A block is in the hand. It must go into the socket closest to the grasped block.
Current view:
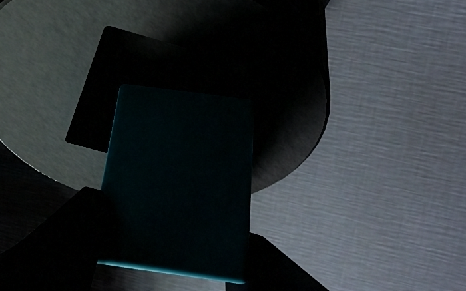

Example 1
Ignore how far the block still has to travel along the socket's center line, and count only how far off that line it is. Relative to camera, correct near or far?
Near
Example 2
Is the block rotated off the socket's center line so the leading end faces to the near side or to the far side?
Near side
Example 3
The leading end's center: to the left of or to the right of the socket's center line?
Right
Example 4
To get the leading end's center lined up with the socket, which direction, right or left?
Left
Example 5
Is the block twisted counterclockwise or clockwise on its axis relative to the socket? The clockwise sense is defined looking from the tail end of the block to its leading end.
Counterclockwise
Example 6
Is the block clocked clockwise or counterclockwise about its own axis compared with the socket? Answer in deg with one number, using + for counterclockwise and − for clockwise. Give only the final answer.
+13
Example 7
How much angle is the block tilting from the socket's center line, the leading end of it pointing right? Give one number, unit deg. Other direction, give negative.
0
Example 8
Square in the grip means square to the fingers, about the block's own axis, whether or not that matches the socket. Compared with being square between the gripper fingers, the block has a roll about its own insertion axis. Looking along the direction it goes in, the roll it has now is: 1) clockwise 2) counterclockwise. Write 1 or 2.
2
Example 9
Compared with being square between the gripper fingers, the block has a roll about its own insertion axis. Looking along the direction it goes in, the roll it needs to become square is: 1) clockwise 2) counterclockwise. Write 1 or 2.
1
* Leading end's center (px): x=180, y=144
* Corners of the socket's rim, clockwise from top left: x=105, y=24, x=237, y=62, x=177, y=172, x=64, y=141
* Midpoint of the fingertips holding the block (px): x=175, y=227
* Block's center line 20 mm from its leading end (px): x=171, y=222
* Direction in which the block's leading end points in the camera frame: [0.15, -0.73, 0.67]
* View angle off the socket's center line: 49°
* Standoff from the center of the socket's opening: 4.3 mm
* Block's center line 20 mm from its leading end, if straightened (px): x=172, y=218
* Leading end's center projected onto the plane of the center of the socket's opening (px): x=182, y=129
